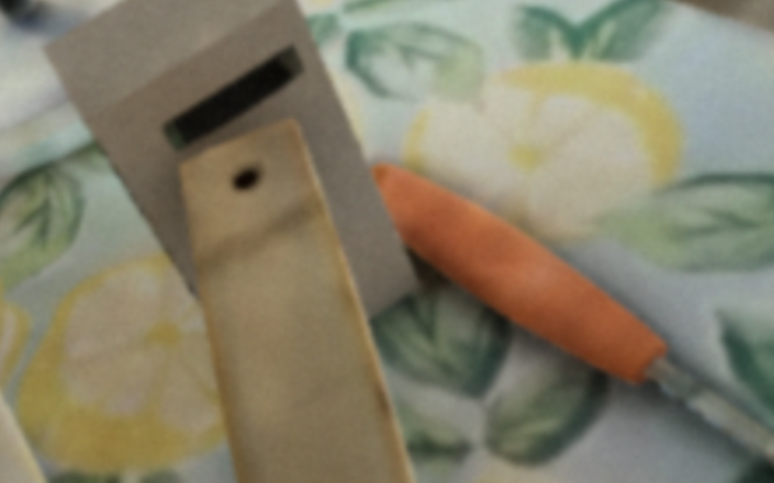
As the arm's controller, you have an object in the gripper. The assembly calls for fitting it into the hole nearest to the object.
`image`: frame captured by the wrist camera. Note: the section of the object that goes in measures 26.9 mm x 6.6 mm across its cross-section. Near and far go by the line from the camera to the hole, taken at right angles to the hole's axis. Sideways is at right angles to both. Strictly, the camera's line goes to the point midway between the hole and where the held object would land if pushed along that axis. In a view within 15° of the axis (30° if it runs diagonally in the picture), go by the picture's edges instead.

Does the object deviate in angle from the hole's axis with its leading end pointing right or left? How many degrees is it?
Right, 15°
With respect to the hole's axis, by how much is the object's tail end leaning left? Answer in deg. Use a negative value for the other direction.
15
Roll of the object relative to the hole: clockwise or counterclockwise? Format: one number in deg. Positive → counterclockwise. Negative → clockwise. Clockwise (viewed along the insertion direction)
1
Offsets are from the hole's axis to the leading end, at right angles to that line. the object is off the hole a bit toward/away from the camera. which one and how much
away, 5.4 mm
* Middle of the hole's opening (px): (235, 99)
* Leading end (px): (238, 146)
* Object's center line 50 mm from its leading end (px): (289, 340)
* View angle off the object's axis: 43°
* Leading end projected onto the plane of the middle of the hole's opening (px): (226, 131)
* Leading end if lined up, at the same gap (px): (247, 114)
